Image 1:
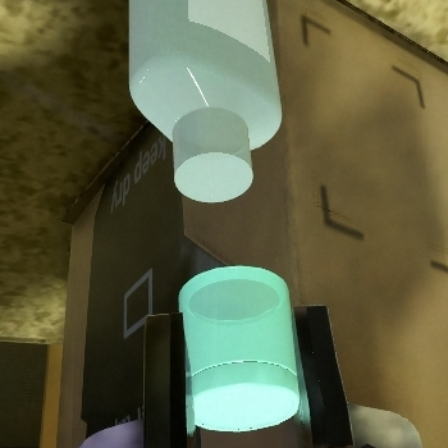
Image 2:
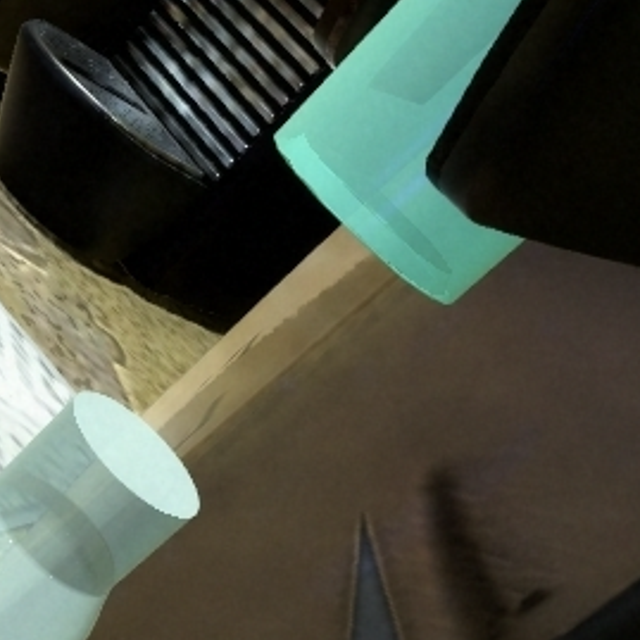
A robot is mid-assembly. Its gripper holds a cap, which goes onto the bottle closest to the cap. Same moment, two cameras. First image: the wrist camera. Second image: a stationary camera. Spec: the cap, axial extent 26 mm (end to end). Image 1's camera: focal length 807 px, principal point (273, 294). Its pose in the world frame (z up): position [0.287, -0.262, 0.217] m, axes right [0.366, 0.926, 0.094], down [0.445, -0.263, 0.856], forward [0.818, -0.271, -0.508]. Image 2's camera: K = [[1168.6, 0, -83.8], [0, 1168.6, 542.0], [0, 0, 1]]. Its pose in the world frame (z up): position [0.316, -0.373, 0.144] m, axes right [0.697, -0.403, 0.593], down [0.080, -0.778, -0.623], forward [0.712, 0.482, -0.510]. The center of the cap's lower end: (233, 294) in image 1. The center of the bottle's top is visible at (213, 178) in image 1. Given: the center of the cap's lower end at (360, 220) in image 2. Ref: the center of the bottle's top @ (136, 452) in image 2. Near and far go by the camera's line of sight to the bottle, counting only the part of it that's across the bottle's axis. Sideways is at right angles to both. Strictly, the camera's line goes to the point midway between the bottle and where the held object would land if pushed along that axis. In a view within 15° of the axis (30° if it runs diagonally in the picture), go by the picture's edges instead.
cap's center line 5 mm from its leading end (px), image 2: (403, 177)
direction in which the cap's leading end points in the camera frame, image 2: [-0.59, 0.62, 0.52]
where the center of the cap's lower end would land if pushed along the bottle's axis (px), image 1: (224, 178)
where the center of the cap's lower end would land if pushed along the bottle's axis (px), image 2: (133, 440)
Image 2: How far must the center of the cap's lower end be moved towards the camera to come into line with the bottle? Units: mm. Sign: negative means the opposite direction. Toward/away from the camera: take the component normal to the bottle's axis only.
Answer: +2.1
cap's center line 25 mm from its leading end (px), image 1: (242, 407)
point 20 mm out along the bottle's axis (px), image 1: (219, 252)
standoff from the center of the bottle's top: 30.4 mm
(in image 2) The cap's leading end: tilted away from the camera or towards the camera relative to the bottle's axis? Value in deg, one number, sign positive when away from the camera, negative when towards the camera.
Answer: +0.3
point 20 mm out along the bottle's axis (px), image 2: (281, 313)
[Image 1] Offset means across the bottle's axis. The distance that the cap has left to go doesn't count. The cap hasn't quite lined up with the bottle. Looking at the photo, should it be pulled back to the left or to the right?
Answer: It should be pulled back to the left.
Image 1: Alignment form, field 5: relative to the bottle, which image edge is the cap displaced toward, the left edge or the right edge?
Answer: Right edge
